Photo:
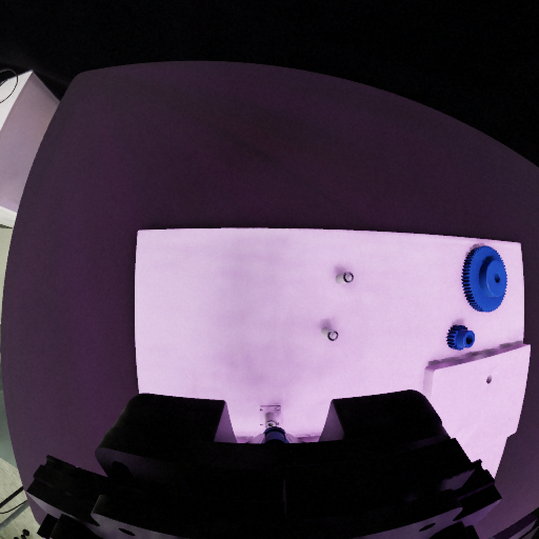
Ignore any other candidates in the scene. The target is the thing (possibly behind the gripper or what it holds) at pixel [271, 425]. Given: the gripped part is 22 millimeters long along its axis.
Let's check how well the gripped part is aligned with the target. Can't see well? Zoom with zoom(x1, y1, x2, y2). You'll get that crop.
zoom(210, 390, 320, 500)
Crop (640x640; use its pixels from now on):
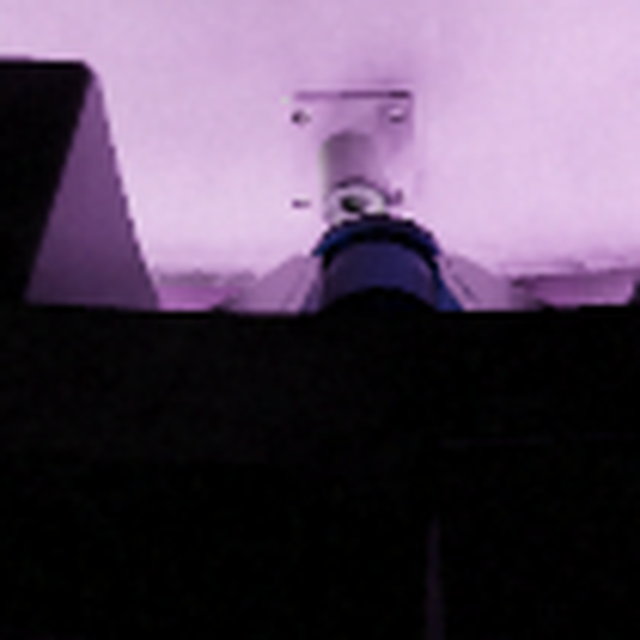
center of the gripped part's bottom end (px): (377, 267)
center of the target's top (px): (356, 210)
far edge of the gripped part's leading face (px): (385, 320)
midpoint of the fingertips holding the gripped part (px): (371, 286)
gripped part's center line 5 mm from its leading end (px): (377, 291)
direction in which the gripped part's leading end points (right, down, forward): [0.01, 0.06, 1.00]
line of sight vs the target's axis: 27°
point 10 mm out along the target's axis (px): (361, 248)
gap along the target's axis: 26.4 mm
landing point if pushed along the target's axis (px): (361, 163)

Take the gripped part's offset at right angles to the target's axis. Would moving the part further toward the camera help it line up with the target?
No

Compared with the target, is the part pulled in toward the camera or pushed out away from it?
Pulled in
